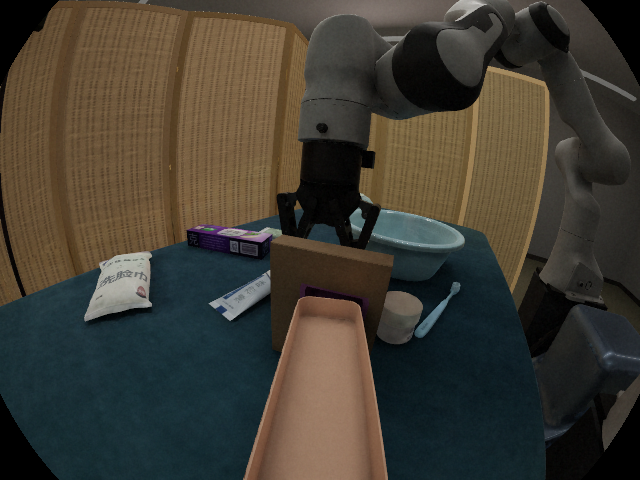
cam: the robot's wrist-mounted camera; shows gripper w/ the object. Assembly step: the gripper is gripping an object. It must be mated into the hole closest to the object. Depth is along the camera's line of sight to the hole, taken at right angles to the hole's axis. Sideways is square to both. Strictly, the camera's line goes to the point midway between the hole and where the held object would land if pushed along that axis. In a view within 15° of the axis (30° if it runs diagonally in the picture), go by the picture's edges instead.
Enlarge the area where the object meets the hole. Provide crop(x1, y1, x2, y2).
crop(120, 180, 420, 480)
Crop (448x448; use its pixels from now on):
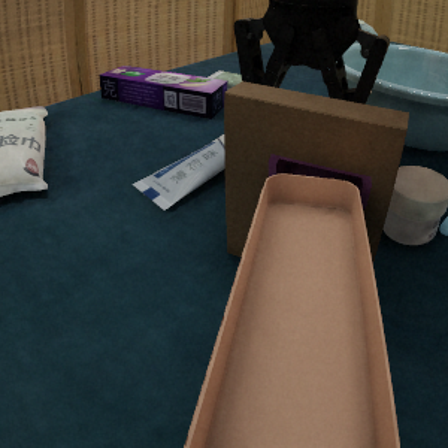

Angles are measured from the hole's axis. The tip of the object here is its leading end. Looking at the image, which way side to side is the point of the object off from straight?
Left

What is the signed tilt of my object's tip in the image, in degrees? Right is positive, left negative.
-12°

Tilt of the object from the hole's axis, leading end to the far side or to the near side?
far side

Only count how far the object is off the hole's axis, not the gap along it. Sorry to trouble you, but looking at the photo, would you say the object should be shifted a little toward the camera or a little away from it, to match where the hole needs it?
away

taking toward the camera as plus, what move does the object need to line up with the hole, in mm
-2.0 mm

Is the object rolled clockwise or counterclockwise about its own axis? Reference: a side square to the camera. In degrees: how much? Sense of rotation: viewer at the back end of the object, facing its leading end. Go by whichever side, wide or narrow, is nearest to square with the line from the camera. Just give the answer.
clockwise, 4 degrees

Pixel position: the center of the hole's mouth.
(317, 182)

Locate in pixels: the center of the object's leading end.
(311, 190)

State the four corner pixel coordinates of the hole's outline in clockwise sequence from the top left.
(276, 158), (364, 178), (358, 206), (275, 186)

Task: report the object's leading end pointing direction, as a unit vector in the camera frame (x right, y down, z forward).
[0.06, -0.23, 0.97]

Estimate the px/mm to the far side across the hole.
1.4

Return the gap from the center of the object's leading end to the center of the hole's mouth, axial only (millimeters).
11.8 mm

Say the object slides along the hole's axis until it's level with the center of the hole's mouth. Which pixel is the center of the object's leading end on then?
(317, 179)
